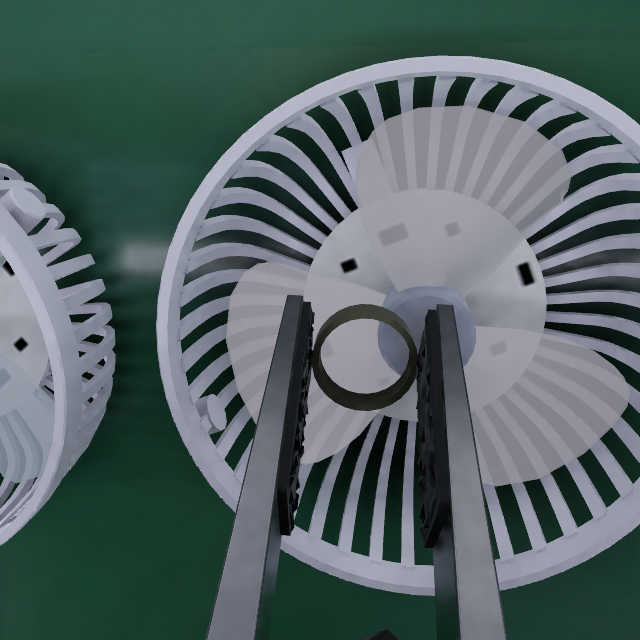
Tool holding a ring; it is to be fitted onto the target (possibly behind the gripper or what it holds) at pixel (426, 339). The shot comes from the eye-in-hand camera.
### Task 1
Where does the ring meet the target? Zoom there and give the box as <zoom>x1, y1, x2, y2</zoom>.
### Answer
<zoom>200, 200, 500, 500</zoom>
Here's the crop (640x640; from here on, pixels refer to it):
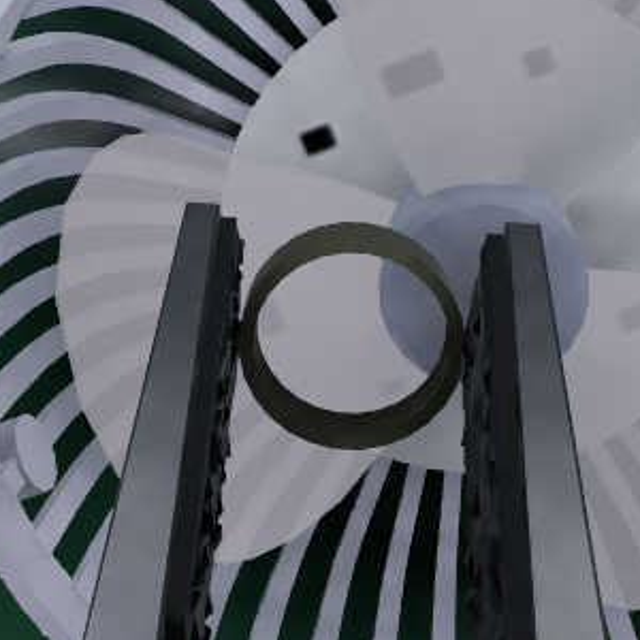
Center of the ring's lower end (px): (351, 326)
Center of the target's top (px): (483, 296)
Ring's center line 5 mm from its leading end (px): (351, 340)
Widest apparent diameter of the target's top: 203 px
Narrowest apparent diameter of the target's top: 190 px
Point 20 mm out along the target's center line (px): (488, 343)
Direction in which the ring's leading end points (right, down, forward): [0.07, -0.30, 0.95]
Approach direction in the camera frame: [0.13, -0.28, 0.95]
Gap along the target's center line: 20.6 mm
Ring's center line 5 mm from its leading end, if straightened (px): (348, 339)
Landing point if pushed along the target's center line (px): (360, 280)
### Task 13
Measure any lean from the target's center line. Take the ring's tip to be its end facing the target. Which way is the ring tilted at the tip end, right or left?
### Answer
Left
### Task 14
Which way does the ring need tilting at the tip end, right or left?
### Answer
Right
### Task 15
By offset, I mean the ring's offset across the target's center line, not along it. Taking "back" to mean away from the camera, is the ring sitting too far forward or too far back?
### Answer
too far forward
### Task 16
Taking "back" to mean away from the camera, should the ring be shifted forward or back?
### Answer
back
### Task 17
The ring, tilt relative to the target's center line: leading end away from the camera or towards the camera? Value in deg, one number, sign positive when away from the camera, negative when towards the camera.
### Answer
-1
